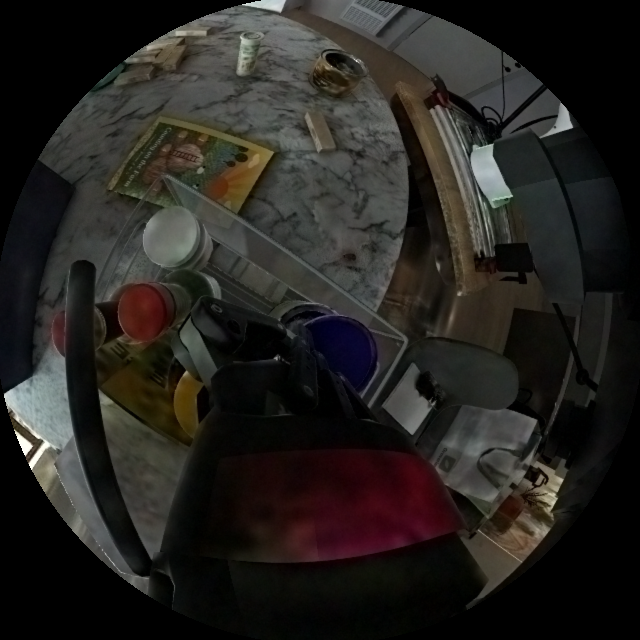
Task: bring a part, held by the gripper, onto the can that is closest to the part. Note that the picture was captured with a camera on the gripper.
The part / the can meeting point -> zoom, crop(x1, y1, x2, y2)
crop(250, 290, 400, 440)
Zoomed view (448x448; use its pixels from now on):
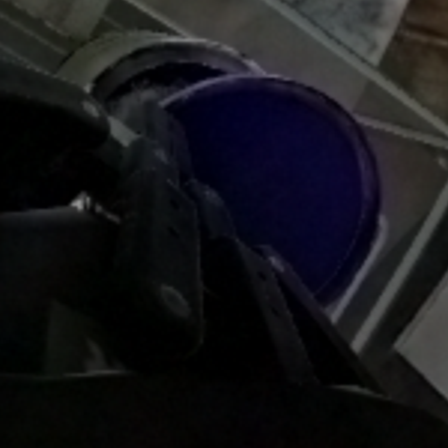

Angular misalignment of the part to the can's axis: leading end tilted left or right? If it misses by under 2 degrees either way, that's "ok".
Right

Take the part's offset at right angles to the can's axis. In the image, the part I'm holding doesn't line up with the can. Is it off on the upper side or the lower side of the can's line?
lower

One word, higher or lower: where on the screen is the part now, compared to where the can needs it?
lower

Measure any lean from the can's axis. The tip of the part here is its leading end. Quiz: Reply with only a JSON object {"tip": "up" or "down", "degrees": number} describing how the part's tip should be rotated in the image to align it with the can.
{"tip": "down", "degrees": 6}

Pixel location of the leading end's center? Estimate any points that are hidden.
[237, 214]

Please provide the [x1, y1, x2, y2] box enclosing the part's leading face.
[92, 73, 368, 334]

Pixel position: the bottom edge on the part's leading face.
[231, 333]

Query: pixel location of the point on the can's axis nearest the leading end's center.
[226, 196]

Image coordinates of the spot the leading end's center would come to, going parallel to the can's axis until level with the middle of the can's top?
[193, 180]
